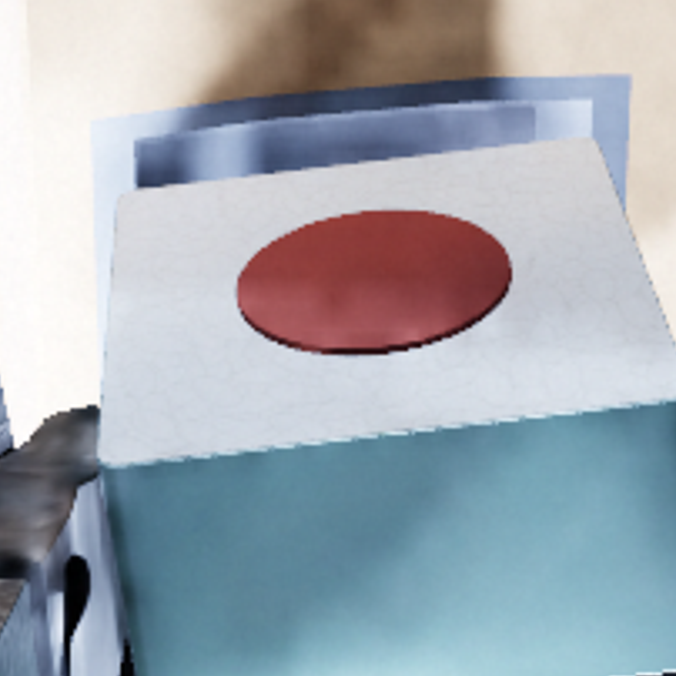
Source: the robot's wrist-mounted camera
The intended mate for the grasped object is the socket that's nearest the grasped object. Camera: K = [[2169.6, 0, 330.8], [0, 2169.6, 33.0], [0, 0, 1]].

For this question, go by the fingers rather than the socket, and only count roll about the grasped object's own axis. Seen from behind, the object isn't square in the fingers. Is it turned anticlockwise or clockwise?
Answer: anticlockwise
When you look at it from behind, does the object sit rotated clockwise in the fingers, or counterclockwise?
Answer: counterclockwise
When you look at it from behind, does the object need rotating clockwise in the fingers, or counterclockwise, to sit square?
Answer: clockwise
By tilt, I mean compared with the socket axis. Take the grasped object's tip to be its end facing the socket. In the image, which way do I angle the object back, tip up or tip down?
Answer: Tip down
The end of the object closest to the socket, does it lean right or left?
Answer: It leans right.
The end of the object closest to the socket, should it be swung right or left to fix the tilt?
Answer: It should be swung left.
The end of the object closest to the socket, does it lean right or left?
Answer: It leans right.
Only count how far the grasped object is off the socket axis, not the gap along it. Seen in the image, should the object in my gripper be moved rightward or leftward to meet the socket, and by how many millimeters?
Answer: Rightward, 1.5 mm
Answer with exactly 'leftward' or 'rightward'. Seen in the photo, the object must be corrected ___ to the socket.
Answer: rightward
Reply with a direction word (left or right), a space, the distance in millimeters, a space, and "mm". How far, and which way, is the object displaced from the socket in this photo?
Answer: left 1.5 mm
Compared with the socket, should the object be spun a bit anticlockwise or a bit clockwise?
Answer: clockwise
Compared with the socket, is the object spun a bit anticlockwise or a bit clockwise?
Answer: anticlockwise
